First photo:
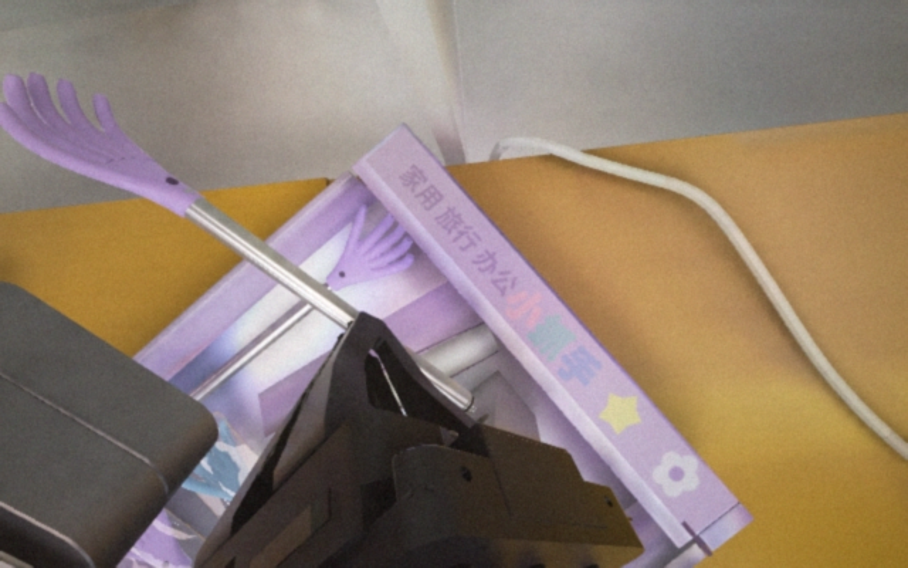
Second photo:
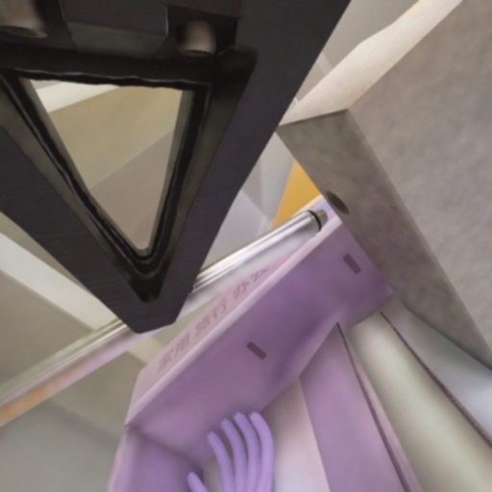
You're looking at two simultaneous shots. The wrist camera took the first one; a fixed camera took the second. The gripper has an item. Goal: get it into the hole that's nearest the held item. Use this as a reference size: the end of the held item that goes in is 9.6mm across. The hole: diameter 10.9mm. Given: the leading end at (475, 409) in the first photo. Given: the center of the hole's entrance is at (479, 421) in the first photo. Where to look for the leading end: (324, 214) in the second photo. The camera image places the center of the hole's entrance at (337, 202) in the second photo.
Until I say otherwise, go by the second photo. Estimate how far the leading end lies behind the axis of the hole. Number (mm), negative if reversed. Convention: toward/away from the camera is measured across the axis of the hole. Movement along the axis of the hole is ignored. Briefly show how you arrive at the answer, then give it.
The second photo: leading end at (324, 214), hole at (337, 202)
The first photo: leading end at (475, 409), hole at (479, 421)
Let g be the gap along the axis, d the offset away from the second photo's camera, and s the offset downward in the second photo
s ≈ 0.0 mm
In the second photo it looks 5.6 mm out along the axis: 0.97 g + 0.26 d = 5.6
In the first photo it looks 2.1 mm across the axis (right is positive): 0.98 d - 0.21 s = 2.1
Solving: g = 5.2 mm, d = 2.1 mm
Final answer: 2.1
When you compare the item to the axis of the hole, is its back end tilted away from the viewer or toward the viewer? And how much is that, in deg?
toward, 18°
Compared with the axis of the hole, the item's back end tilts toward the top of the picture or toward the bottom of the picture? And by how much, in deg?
up, 10°
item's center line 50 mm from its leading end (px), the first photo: (387, 347)
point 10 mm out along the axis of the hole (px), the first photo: (465, 404)
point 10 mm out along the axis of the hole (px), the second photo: (314, 223)
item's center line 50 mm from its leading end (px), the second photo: (196, 290)
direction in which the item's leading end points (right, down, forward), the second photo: [0.85, -0.49, 0.21]
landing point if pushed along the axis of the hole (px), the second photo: (335, 203)
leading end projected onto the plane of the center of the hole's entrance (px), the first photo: (483, 418)
